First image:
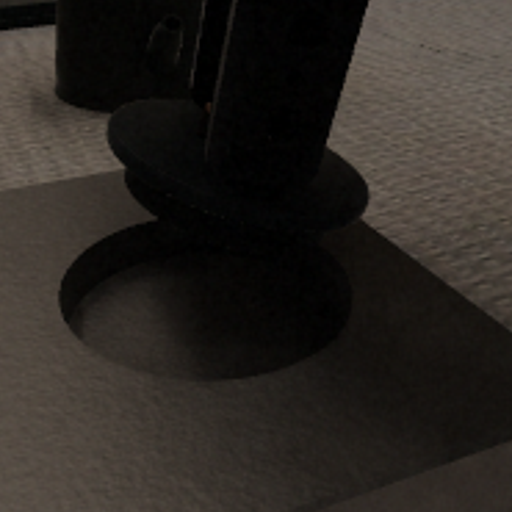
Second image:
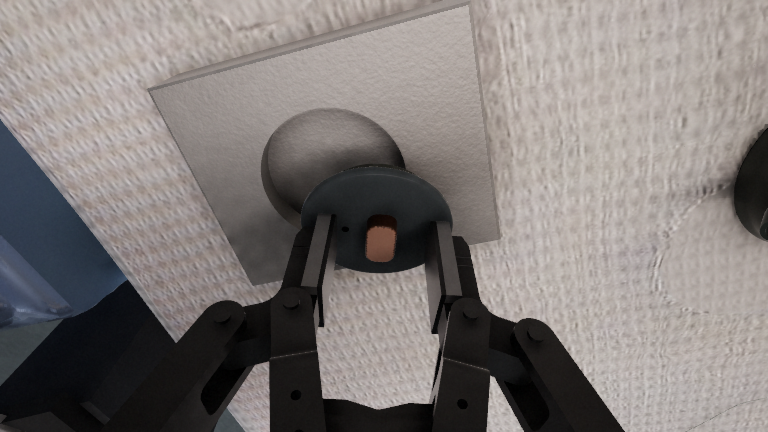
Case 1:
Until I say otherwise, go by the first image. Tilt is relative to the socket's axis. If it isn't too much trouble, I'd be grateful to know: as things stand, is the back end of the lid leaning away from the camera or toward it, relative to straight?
Away
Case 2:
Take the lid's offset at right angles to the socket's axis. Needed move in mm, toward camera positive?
20 mm
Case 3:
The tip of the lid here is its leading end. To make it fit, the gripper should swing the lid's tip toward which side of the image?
Right
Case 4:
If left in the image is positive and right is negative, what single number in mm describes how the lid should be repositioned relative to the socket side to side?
+5 mm
